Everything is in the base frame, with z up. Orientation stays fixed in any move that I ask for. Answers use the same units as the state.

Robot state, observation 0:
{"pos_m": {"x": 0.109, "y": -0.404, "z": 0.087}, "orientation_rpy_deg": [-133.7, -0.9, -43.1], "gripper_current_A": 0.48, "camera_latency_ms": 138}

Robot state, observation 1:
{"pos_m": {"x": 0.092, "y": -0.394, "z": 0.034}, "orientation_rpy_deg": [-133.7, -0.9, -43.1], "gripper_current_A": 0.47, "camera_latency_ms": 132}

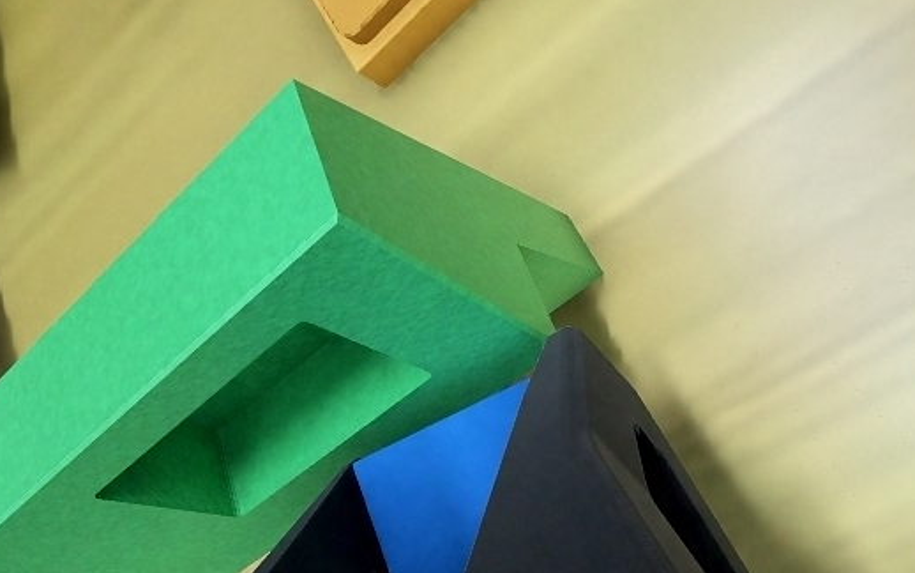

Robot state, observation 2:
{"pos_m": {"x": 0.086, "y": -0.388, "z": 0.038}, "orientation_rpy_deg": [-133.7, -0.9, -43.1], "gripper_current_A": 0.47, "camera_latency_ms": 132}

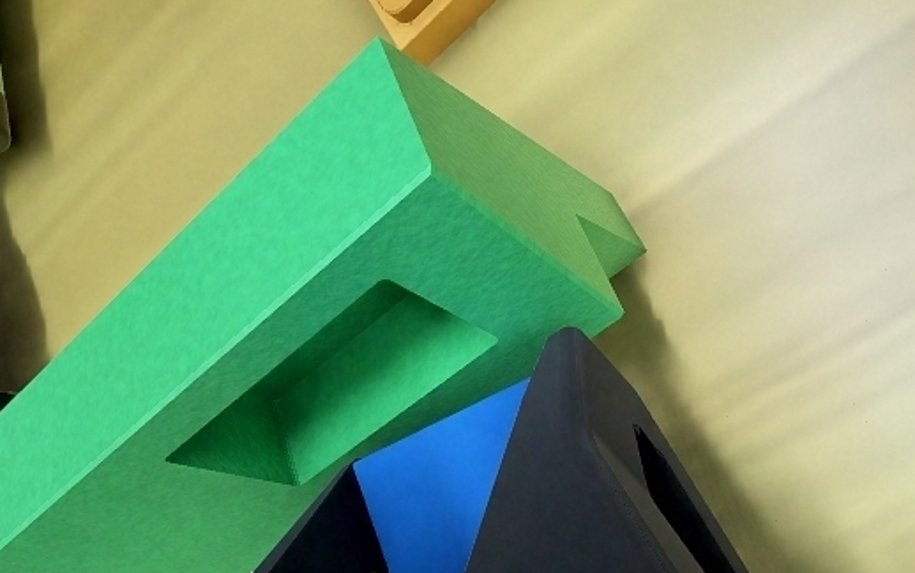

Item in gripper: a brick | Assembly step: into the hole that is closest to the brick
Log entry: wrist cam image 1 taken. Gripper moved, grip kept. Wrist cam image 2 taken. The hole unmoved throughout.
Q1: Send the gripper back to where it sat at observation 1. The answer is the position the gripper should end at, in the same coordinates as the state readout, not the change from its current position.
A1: {"x": 0.092, "y": -0.394, "z": 0.034}
